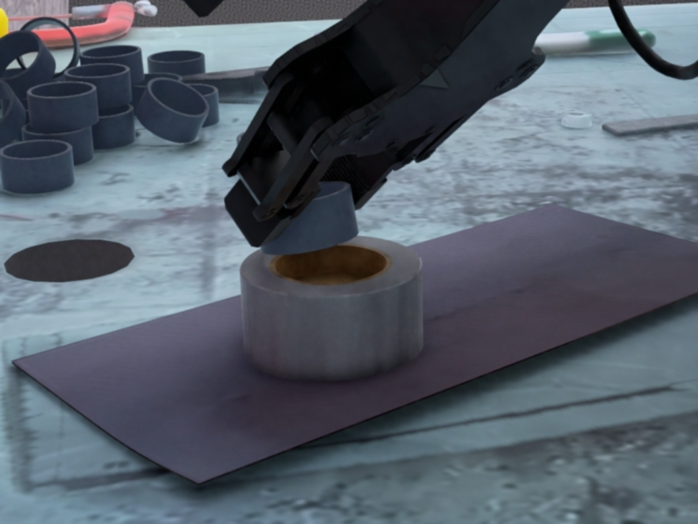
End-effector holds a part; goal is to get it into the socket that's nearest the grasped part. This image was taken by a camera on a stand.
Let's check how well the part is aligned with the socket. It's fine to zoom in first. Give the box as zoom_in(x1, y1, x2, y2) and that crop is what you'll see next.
zoom_in(170, 140, 450, 420)
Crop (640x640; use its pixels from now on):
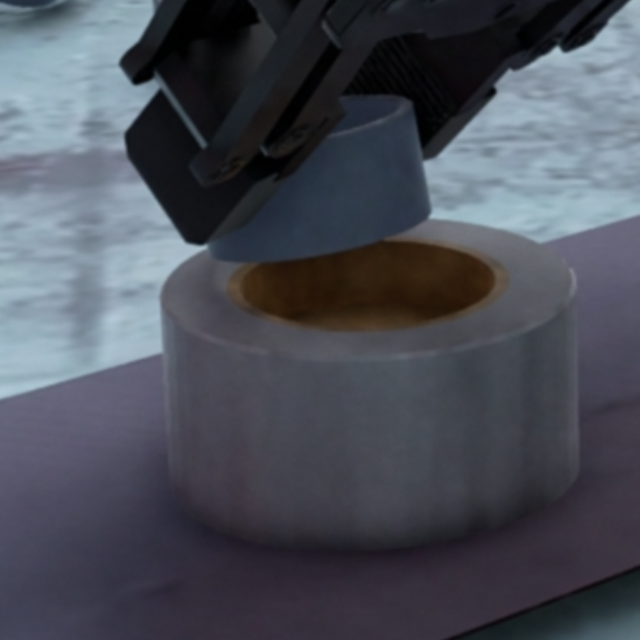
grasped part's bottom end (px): [320, 230]
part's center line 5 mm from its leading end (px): [312, 193]
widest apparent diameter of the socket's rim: 255 px
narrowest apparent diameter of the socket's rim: 86 px
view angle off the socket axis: 70 deg
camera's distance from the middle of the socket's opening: 45.7 cm
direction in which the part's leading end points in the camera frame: [0.18, 0.96, 0.22]
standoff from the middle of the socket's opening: 5.1 mm
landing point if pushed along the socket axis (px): [321, 267]
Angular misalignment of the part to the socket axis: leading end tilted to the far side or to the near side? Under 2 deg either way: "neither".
near side
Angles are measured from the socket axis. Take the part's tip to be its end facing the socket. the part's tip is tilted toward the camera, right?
yes
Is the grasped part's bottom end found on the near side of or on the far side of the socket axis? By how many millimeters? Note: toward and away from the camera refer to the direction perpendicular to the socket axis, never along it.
far side, 6.3 mm
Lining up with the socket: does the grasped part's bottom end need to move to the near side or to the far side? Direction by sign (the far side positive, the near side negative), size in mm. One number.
-6.3
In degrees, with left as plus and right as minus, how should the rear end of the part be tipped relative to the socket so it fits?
-8°
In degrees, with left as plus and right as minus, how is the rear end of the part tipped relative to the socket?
+8°
